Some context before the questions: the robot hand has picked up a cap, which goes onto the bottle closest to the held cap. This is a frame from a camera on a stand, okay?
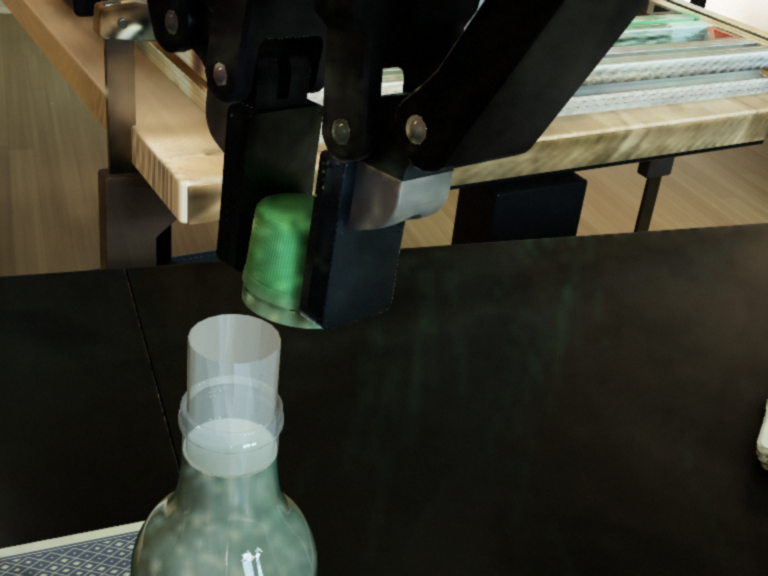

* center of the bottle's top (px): (234, 337)
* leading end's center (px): (296, 303)
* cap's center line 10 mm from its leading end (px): (303, 263)
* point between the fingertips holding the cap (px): (301, 285)
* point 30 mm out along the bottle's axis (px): (238, 218)
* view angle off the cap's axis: 65°
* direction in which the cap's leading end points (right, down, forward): [-0.20, 0.90, 0.39]
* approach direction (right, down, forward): [-0.10, 0.87, 0.49]
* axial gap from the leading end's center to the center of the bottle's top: 8 mm
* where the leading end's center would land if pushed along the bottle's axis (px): (294, 334)
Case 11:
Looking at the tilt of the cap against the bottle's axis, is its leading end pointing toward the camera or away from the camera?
toward
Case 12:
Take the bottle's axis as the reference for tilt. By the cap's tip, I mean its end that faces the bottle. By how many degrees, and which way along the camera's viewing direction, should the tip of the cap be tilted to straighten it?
5° away from the camera
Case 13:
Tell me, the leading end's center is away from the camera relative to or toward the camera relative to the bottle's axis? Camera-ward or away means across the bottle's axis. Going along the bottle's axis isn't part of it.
away
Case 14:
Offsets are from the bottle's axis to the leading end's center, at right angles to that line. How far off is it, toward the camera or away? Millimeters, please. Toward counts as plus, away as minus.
-3 mm
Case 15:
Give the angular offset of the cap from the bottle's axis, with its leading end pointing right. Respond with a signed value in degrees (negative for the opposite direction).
-6
